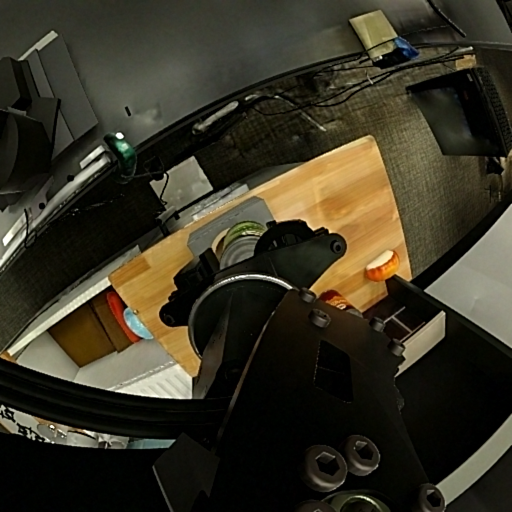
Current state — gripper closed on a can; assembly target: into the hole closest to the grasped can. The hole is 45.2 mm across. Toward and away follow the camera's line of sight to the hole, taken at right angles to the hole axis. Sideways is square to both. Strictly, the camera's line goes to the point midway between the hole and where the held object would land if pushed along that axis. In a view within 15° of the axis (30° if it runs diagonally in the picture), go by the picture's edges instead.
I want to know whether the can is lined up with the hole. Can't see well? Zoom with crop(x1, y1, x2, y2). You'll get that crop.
crop(180, 180, 320, 320)
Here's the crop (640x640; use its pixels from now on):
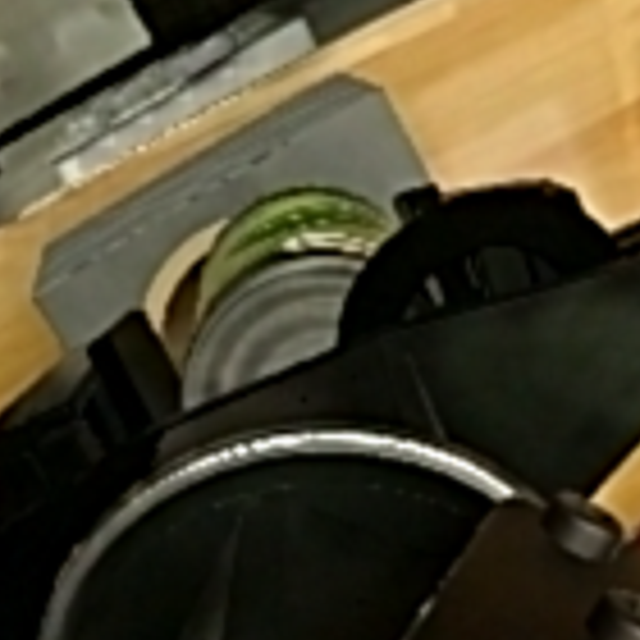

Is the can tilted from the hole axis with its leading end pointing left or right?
Right

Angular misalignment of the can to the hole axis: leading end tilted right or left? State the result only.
Right

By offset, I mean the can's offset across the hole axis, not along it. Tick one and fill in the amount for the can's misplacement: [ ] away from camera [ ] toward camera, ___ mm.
Toward camera, 9 mm

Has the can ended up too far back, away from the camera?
No
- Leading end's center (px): [310, 289]
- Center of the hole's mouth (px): [265, 335]
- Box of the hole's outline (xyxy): [160, 232, 368, 432]
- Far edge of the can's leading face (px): [357, 380]
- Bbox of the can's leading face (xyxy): [201, 183, 418, 391]
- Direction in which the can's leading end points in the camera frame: [-0.07, -0.32, 0.94]
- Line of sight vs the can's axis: 16°
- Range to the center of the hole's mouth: 24.7 cm
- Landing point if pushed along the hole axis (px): [297, 270]
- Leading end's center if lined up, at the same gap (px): [276, 358]
